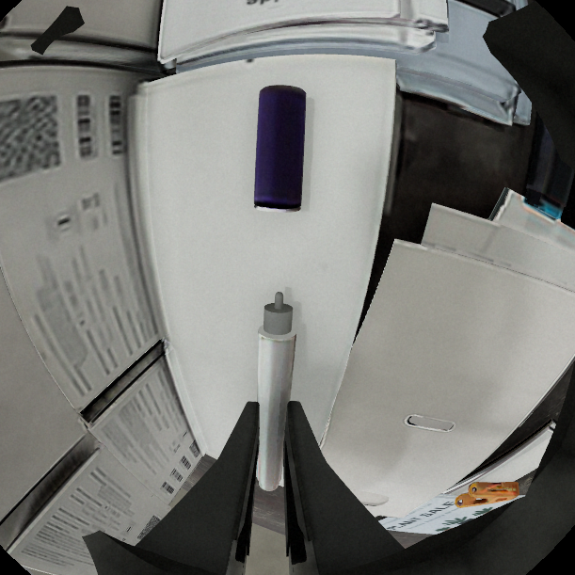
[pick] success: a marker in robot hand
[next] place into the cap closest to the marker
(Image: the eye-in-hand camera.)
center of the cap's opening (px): [277, 207]
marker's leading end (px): [279, 291]
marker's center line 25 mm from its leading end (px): [275, 360]
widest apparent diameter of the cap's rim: 39 px
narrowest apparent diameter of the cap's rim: 8 px
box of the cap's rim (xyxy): [258, 203, 296, 211]
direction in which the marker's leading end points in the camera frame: [0.05, -0.96, -0.26]
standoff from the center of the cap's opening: 0.0265 m
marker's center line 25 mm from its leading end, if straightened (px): [276, 350]
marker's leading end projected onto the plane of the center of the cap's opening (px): [283, 207]
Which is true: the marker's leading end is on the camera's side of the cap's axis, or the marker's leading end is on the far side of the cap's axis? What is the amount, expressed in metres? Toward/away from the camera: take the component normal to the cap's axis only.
0.0001 m to the camera's side
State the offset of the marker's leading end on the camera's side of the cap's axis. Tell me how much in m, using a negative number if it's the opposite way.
0.0001
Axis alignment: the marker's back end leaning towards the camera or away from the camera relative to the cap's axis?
towards
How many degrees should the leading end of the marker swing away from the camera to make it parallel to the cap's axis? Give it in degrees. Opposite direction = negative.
-13
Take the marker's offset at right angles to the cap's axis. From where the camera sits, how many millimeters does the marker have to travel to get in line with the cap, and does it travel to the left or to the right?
1.8 mm, to the left
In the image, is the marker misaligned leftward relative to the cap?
No
